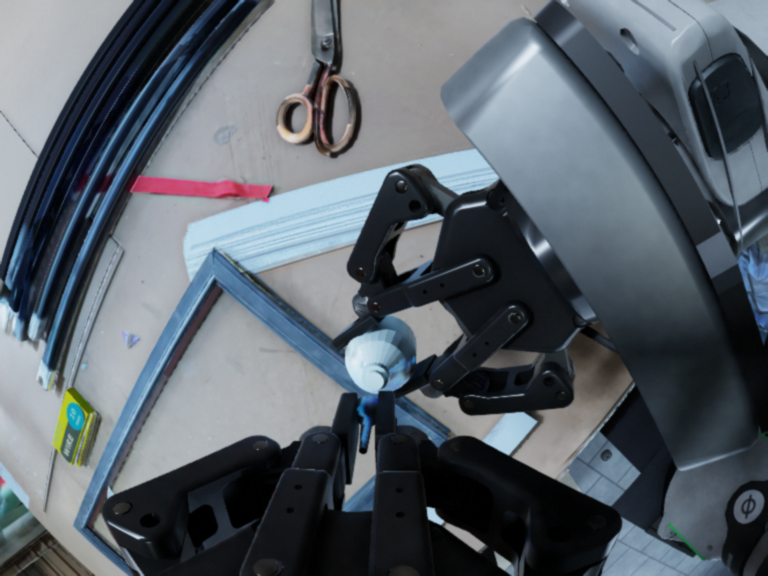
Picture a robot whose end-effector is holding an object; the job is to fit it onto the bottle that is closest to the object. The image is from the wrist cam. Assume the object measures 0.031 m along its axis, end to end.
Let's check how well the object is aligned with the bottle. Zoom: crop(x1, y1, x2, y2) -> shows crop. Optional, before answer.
crop(310, 340, 440, 470)
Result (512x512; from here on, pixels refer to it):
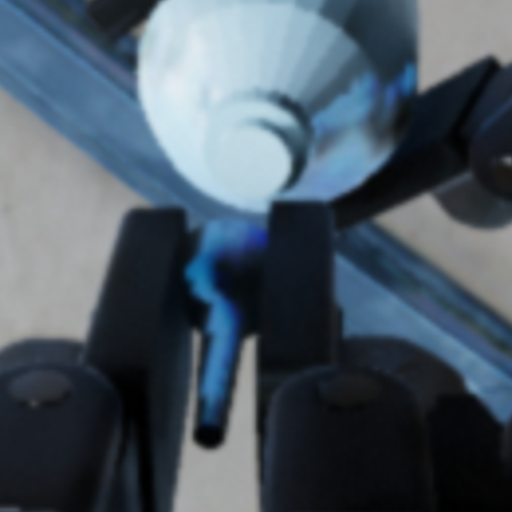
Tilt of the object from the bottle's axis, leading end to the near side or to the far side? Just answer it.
Near side
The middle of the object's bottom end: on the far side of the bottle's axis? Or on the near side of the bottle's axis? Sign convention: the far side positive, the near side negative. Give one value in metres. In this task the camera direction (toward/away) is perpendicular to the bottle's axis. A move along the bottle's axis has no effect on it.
0.0069
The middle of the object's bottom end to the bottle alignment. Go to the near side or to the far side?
Near side
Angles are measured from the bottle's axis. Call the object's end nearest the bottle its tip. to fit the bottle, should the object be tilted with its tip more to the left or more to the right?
right
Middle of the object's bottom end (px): (230, 271)
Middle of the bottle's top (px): (252, 163)
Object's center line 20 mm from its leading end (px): (214, 367)
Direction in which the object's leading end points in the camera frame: [0.04, -0.19, 0.98]
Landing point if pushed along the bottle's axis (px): (242, 215)
